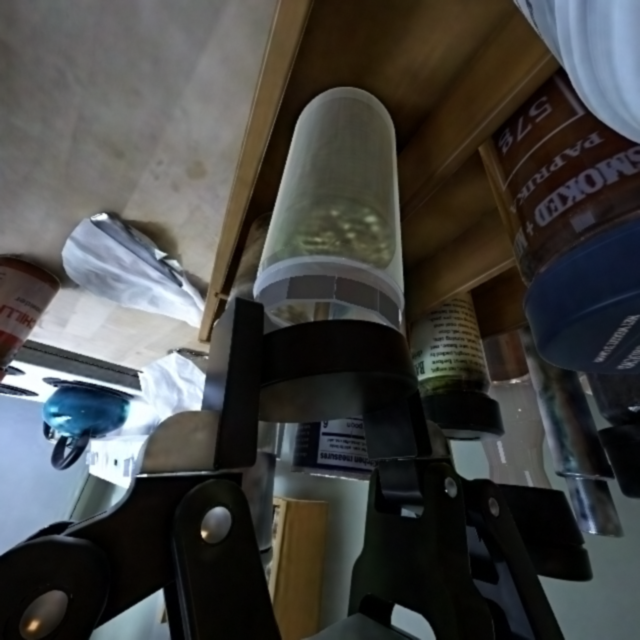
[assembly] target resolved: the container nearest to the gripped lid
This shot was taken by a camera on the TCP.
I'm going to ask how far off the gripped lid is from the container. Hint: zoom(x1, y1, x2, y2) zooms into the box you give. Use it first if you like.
zoom(180, 210, 450, 480)
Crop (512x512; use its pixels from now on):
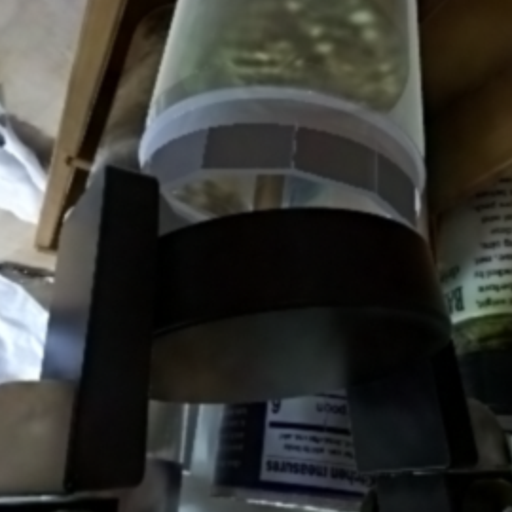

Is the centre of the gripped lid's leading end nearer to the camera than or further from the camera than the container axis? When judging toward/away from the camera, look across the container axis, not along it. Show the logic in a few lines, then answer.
Leading end at [269, 288], container at [272, 244]
Gap along the axis ≈ 6.0 mm
Pushed straight on, it lands at [273, 253]
Its miss has a component of 9.3 px further from the camera
Scale that way ≈ 2.58 px/mm
Offset = 9.3 / 2.58 = 3.6 mm
So: Further

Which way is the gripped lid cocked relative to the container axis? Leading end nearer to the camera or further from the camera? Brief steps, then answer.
If it were straight, the gripped lid would be seen about 70° from end-on
It's seen about 68° from end-on
Its back end leans 70 - 68 = 2° nearer to the camera, so its leading end points further from the camera
So: Further

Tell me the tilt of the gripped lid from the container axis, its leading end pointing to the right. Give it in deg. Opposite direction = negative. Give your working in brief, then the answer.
Leading end at [269, 288]
10 mm back along its center line: [277, 350]
If it were straight, that would be at [263, 350]
The difference has a component of 14.0 px to the right
At about 6.67 px/mm, that's 14.0 / 6.67 = 2.1 mm
Its back end leans asin(2.1 / 10) = 12° that way, so its leading end points to the left
So: -12

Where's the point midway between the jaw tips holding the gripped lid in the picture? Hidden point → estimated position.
[263, 222]

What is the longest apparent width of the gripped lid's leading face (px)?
328

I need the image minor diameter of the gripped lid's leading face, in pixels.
130

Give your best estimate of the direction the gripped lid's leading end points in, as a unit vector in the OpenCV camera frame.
[-0.11, -0.85, 0.51]

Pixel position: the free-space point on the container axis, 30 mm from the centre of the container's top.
[250, 450]

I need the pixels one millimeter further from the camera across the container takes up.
2.7
